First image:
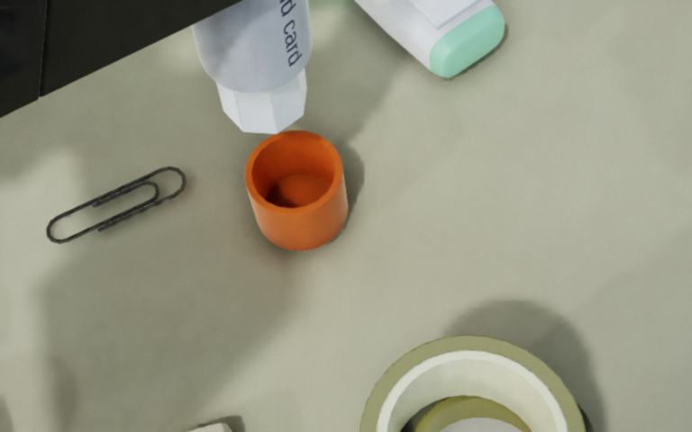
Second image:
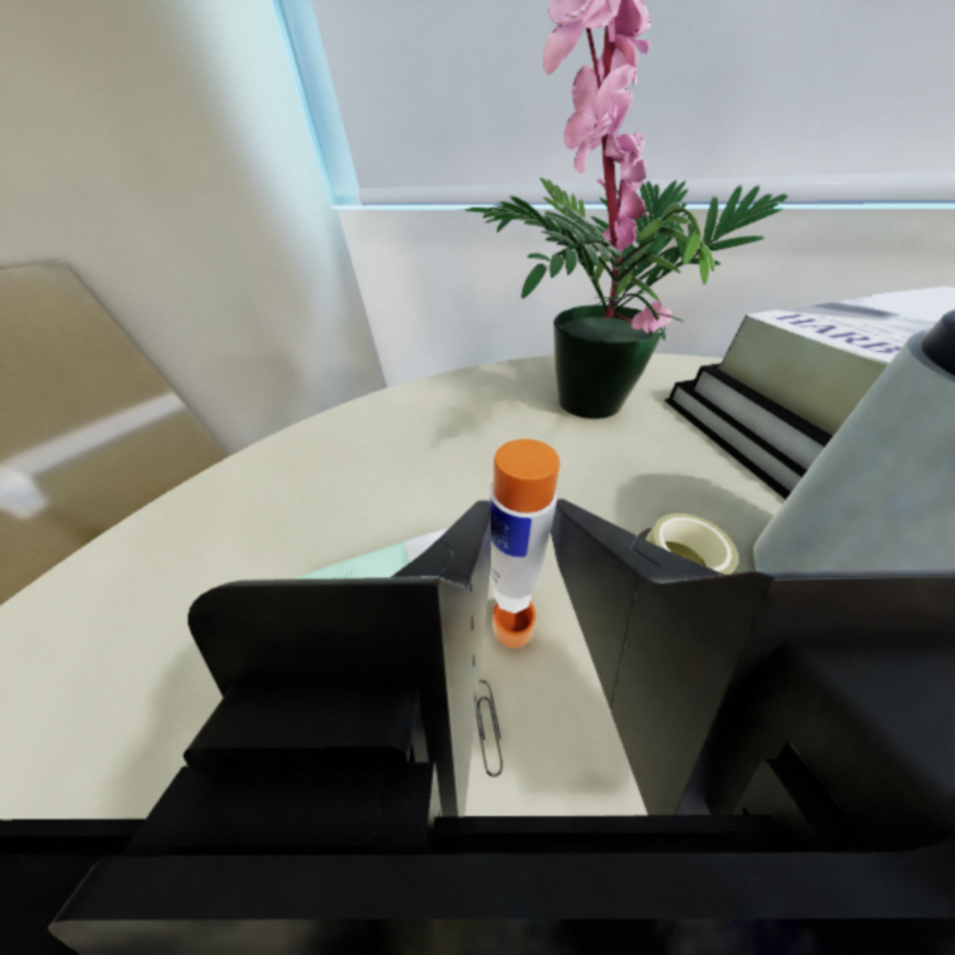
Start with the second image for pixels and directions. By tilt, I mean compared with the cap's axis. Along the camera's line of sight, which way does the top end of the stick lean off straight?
Away from the camera

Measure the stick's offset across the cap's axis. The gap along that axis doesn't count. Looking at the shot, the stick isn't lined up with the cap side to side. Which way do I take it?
Right

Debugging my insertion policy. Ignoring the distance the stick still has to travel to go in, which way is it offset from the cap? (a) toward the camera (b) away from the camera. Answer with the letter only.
a

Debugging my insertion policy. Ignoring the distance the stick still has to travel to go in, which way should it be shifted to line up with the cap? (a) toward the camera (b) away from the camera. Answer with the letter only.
b
